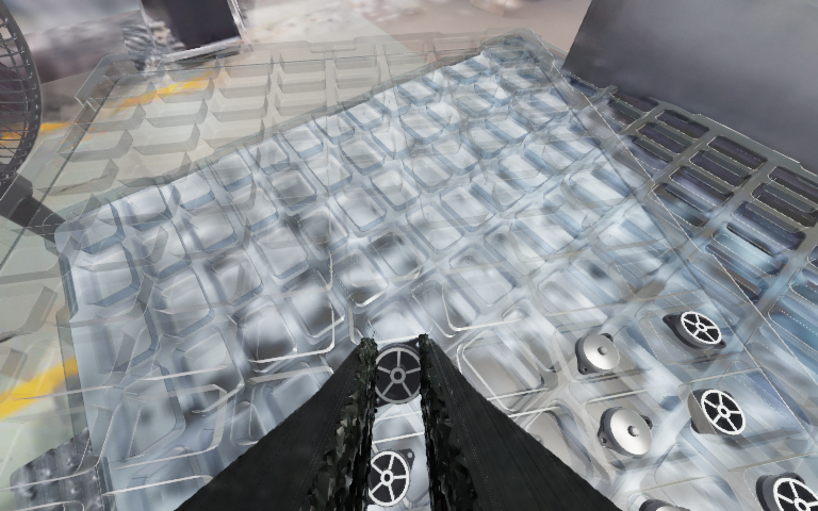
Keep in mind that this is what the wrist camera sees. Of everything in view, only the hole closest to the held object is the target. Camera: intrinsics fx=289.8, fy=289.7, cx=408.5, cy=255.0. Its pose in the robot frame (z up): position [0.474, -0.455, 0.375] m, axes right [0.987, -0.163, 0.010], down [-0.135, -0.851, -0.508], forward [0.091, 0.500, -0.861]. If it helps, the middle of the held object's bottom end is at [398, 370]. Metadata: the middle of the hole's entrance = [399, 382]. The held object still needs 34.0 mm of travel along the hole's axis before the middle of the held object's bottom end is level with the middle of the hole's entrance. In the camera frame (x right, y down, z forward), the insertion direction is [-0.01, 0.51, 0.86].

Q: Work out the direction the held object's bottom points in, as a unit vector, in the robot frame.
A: [0.05, 0.38, -0.92]
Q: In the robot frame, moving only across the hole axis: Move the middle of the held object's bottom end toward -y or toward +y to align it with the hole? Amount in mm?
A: 0 mm
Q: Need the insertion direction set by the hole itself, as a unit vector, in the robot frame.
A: [0.00, 0.00, -1.00]
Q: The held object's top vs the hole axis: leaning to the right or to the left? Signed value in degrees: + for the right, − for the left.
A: 0
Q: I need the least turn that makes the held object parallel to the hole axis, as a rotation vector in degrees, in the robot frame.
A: [-22, 3, 0]
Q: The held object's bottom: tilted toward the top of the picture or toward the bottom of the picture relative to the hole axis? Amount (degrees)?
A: 23° up
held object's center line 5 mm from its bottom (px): [398, 374]
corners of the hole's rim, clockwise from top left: [350, 360], [438, 345], [451, 407], [354, 425]
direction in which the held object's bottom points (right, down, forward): [-0.02, 0.14, 0.99]
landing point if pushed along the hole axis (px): [399, 382]
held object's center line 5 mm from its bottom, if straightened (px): [397, 367]
